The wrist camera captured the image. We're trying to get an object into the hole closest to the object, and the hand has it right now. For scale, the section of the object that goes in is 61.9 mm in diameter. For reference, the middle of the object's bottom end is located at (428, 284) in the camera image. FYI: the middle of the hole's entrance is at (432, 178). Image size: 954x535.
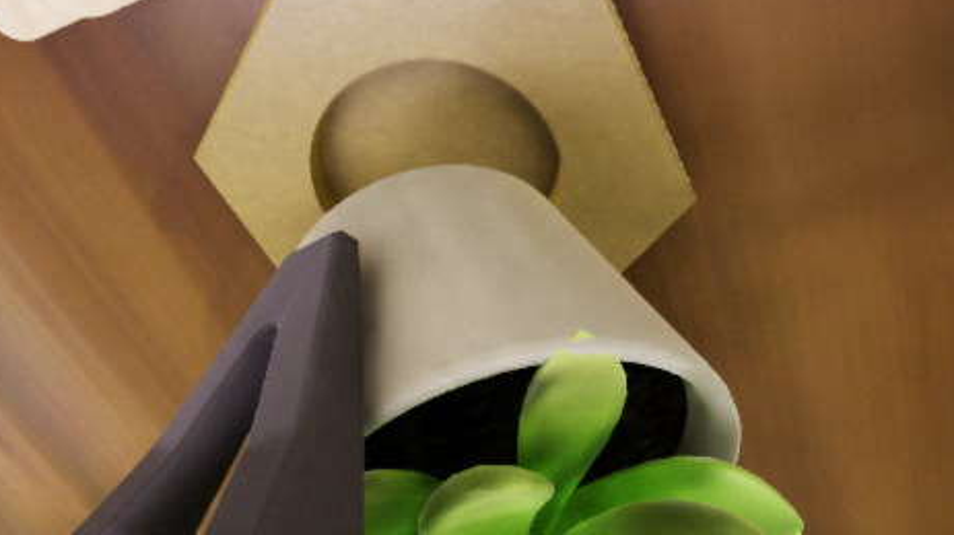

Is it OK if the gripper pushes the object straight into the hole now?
Not yet. Swing the object's tail end 21 degrees left, pivoting on its leading end. Move the object 4.7 mm left. Then push it straight in.
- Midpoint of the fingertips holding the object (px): (482, 334)
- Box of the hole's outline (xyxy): [309, 59, 561, 279]
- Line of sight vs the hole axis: 31 degrees
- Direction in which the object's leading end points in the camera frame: [-0.22, -0.51, 0.83]
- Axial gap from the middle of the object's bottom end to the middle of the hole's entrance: 44.3 mm
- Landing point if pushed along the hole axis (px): (451, 177)
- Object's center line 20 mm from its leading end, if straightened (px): (414, 355)
